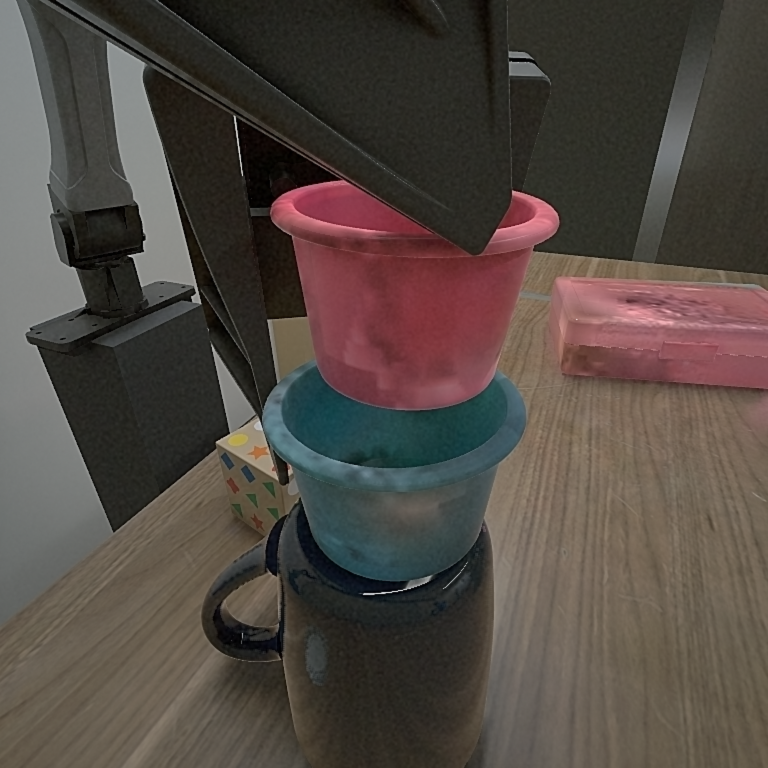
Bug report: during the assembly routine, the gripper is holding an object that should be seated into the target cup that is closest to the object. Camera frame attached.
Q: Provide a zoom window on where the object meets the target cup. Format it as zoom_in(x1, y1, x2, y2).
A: zoom_in(210, 210, 590, 590)
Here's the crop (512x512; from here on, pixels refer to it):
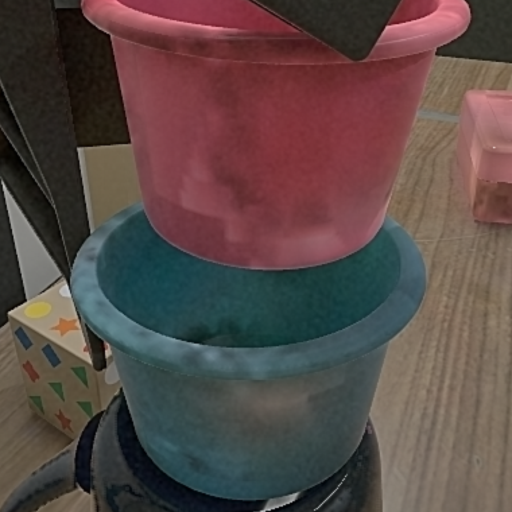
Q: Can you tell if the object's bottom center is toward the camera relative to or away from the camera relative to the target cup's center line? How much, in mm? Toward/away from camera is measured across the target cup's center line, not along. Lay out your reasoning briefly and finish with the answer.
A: Bottom at (263, 204), target cup at (247, 251)
Gap along the axis ≈ 7.2 mm
Pushed straight in, it lands at (263, 232)
Its miss has a component of 19.0 px away from the camera
Scale that way ≈ 2.29 px/mm
Offset = 19.0 / 2.29 = 8.3 mm
So: away, 8.3 mm
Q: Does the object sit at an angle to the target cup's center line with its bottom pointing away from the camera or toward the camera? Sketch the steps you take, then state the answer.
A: If it were straight, the object would be seen about 62° from end-on
It's seen about 61° from end-on
Its top leans 62 - 61 = 1° toward the camera, so its bottom points away from the camera
So: away
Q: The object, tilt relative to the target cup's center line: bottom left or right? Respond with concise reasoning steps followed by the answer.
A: Bottom at (263, 204)
30 mm back along its center line: (270, 73)
If it were straight, that would be at (264, 72)
The difference has a component of 5.7 px right
At about 5.0 px/mm, that's 5.7 / 5.0 = 1.1 mm
Its top leans asin(1.1 / 30) = 2° that way, so its bottom points left
So: left
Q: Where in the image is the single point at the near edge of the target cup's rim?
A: (244, 349)
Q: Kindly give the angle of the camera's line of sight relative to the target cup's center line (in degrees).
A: 58 degrees
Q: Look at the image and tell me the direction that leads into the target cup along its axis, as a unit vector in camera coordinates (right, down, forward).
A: [0.01, 0.86, 0.50]
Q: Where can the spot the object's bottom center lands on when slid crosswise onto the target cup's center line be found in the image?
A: (246, 222)
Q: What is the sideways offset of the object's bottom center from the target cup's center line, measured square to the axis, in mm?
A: 9.0 mm
